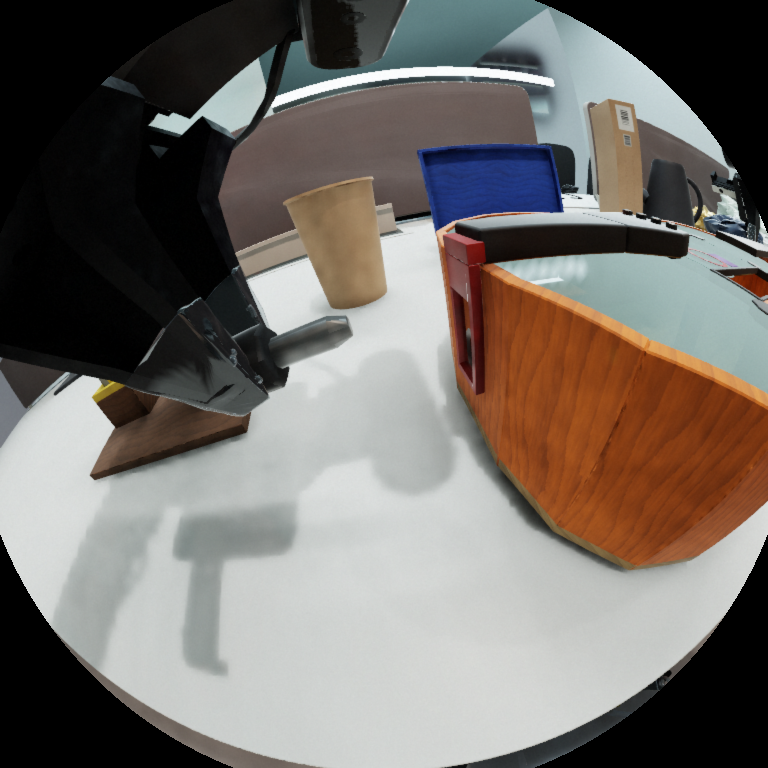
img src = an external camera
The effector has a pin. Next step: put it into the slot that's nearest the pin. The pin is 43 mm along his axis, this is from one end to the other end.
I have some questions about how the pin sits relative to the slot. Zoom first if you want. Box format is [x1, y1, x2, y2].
[190, 150, 550, 510]
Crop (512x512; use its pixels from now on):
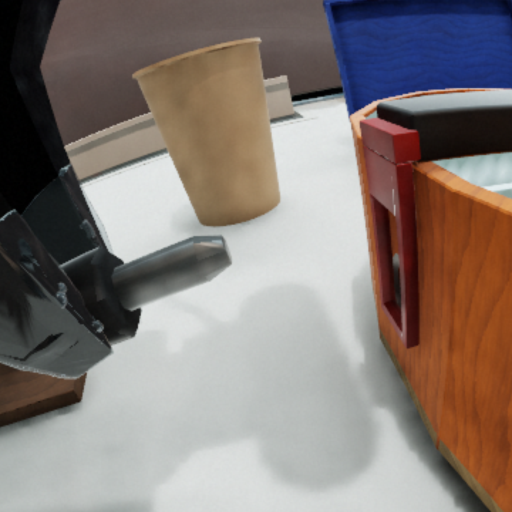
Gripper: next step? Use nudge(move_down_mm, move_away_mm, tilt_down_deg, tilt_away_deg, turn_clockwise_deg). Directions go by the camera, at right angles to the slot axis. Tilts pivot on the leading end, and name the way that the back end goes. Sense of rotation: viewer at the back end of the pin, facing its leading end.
nudge(10.6, 6.3, -4, -2, 0)
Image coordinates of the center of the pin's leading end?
(227, 249)
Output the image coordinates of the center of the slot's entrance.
(389, 265)
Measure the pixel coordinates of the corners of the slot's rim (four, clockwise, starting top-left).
(374, 199), (394, 218), (401, 328), (384, 301)
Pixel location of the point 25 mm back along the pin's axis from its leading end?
(105, 296)
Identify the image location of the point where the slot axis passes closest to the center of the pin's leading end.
(245, 303)
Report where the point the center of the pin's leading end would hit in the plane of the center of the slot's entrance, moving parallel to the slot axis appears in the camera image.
(384, 209)
